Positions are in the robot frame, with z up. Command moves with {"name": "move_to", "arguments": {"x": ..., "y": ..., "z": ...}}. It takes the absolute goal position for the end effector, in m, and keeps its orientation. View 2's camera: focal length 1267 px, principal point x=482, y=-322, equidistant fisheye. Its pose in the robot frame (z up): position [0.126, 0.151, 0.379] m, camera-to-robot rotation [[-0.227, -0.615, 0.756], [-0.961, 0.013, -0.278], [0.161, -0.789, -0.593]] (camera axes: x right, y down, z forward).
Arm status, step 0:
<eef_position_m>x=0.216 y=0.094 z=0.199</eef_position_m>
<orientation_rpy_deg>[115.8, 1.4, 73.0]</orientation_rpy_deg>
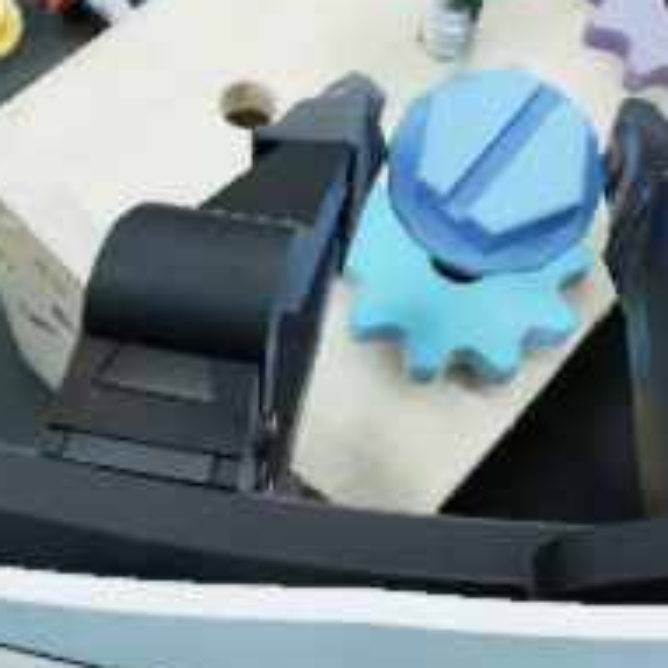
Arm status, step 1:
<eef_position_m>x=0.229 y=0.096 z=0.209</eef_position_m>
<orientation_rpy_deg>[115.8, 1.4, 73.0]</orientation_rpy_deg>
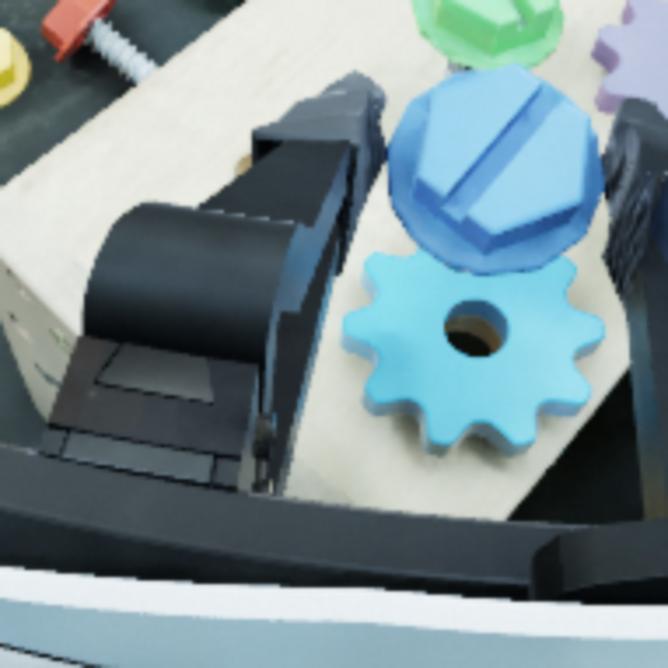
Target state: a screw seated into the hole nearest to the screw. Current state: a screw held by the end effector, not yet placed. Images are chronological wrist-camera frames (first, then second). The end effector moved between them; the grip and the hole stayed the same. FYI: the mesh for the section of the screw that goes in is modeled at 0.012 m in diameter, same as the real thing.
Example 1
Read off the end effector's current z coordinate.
0.209

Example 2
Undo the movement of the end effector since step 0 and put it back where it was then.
{"name": "move_to", "arguments": {"x": 0.216, "y": 0.094, "z": 0.199}}

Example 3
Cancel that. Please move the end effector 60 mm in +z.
{"name": "move_to", "arguments": {"x": 0.229, "y": 0.096, "z": 0.269}}
